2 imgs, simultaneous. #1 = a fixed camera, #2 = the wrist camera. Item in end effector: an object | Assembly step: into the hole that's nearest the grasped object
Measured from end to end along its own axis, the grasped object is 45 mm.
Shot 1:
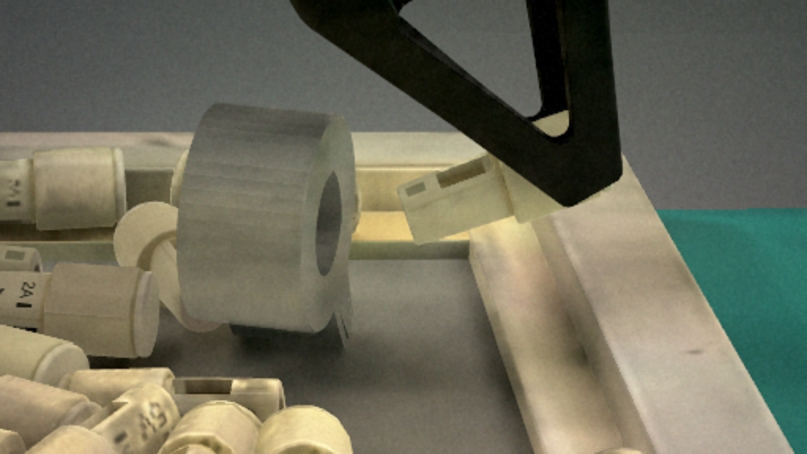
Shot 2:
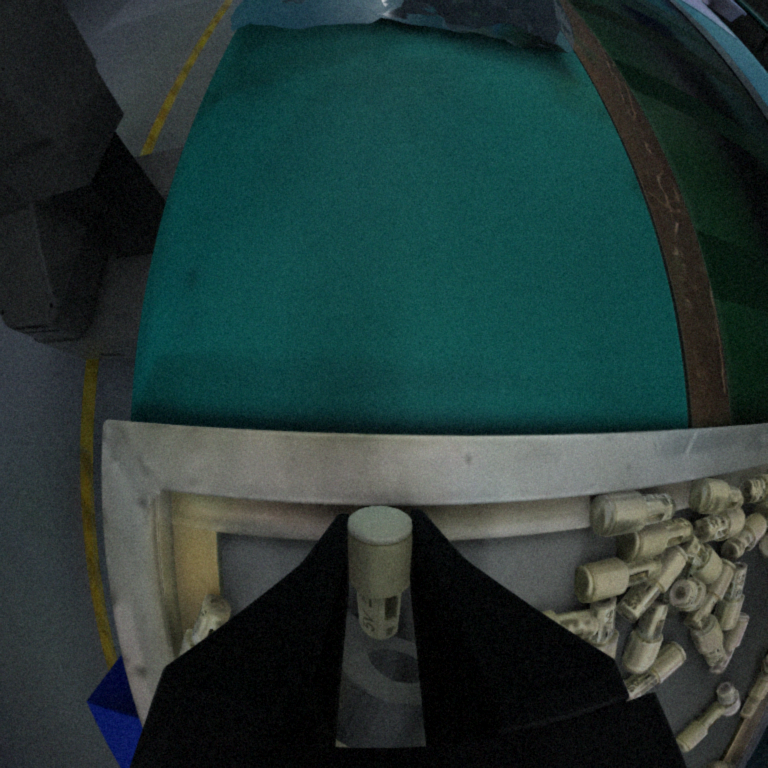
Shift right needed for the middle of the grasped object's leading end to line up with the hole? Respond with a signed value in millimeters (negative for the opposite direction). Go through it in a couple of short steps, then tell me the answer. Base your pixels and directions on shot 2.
Leading end at (378, 625), hole at (397, 665)
Gap along the axis ≈ 14.0 mm
Pushed straight in, it lands at (365, 656)
Its miss has a component of 33.3 px left
Scale that way ≈ 2.81 px/mm
Offset = 33.3 / 2.81 = 11.9 mm
So: +11.9
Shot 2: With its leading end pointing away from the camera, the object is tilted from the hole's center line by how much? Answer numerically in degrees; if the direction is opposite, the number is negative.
+25
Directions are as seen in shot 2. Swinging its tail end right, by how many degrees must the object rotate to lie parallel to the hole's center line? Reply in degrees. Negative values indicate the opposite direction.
+12
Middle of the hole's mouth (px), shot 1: (329, 223)
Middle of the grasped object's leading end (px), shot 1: (405, 216)
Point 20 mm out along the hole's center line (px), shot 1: (420, 233)
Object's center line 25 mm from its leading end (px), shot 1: (514, 178)
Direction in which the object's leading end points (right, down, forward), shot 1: [-0.94, 0.33, 0.00]
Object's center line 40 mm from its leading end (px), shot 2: (379, 533)
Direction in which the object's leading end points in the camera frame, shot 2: [-0.02, 0.98, 0.19]
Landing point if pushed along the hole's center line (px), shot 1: (342, 210)
